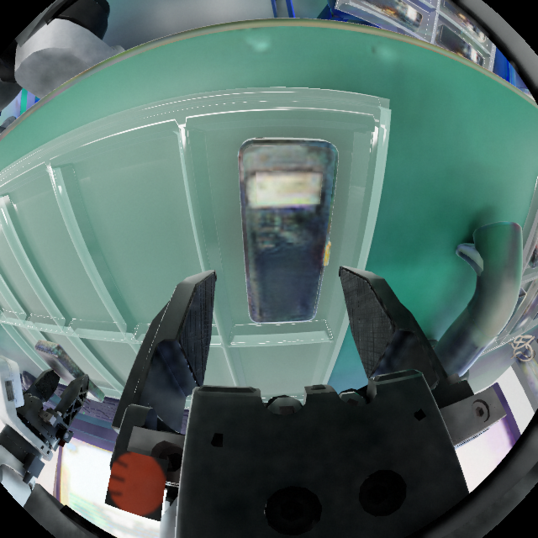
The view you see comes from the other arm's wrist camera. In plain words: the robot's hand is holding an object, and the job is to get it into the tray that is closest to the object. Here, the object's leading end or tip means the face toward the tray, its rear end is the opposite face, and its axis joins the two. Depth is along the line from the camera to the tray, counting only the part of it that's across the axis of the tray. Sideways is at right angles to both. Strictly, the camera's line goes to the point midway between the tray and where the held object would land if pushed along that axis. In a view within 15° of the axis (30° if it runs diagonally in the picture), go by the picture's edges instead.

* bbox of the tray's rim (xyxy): [27, 328, 126, 399]
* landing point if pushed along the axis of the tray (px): (75, 365)
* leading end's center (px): (73, 369)
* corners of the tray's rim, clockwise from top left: (27, 328), (65, 335), (126, 399), (86, 389)
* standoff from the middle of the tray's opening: 7.0 mm
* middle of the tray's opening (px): (77, 368)
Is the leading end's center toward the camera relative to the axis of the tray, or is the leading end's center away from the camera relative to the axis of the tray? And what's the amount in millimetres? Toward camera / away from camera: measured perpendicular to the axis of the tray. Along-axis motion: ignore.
Unclear from this view: probably between 21.0 mm toward and 1.0 mm toward. A closer look or another angle would help.
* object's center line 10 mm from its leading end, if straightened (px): (70, 376)
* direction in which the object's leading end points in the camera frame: [-0.02, -0.58, 0.81]
